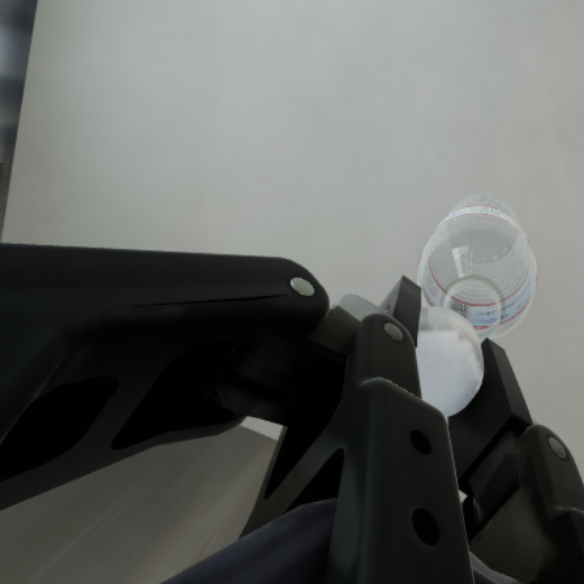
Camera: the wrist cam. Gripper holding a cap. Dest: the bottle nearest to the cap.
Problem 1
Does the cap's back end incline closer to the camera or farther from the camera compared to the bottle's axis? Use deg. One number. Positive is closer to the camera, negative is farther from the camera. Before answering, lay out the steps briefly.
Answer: Leading end at [432, 352]
10 mm back along its center line: [432, 371]
If it were straight, that would be at [426, 371]
The difference has a component of 1.2 px closer to the camera
At about 3.47 px/mm, that's 1.2 / 3.47 = 0.3 mm
Its back end leans asin(0.3 / 10) = 2° that way, so its leading end points farther from the camera
Answer: 2
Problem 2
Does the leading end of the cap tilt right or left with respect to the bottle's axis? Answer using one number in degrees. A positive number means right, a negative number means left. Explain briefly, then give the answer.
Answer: Leading end at [432, 352]
10 mm back along its center line: [432, 371]
If it were straight, that would be at [426, 371]
The difference has a component of 5.9 px right
At about 3.77 px/mm, that's 5.9 / 3.77 = 1.6 mm
Its back end leans asin(1.6 / 10) = 9° that way, so its leading end points left
Answer: -9
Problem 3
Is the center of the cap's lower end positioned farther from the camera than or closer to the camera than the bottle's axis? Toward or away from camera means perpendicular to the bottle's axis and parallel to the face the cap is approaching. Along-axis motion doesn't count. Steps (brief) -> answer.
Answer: Leading end at [432, 352], bottle at [471, 317]
Gap along the axis ≈ 37.1 mm
Pushed straight on, it lands at [447, 303]
Its miss has a component of 8.5 px closer to the camera
Scale that way ≈ 2.44 px/mm
Offset = 8.5 / 2.44 = 3.5 mm
Answer: closer
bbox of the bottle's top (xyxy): [442, 289, 500, 344]
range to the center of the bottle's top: 15.2 cm
